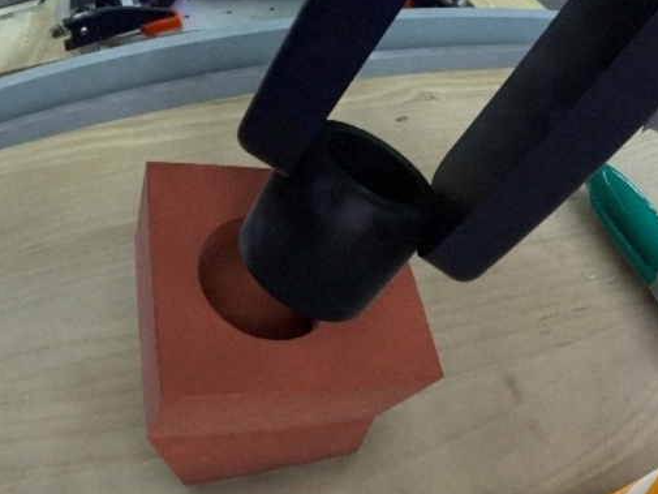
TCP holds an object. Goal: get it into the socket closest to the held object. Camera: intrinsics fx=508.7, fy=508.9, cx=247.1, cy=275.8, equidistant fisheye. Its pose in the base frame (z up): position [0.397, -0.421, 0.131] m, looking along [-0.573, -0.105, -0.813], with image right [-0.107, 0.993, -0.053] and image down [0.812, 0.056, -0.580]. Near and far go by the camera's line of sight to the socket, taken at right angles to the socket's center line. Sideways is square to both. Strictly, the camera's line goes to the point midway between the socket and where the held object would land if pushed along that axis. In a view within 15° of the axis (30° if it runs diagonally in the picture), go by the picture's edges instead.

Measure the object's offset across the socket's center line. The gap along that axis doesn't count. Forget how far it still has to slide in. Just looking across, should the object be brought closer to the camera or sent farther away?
farther away
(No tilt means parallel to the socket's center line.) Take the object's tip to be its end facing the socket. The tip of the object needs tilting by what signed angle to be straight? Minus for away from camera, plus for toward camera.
-16°
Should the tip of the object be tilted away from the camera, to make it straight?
Yes
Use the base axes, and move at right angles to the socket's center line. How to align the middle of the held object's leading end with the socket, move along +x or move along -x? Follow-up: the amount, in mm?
-x, 6 mm
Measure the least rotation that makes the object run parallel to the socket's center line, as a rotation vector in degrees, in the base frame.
[7, 13, -5]
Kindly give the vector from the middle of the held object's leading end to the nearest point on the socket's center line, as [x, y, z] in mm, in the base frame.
[-5.7, -1.6, 0.8]
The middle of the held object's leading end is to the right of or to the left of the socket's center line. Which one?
right
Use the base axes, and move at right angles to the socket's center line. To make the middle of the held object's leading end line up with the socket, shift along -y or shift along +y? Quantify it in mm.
-y, 2 mm
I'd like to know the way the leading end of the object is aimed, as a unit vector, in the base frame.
[0.19, -0.43, -0.88]
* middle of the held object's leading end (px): [308, 262]
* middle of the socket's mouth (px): [269, 274]
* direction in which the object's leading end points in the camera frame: [-0.40, 0.65, 0.65]
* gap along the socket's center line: 14 mm
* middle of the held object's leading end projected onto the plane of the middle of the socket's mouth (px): [276, 307]
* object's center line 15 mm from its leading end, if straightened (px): [354, 193]
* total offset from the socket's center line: 6 mm
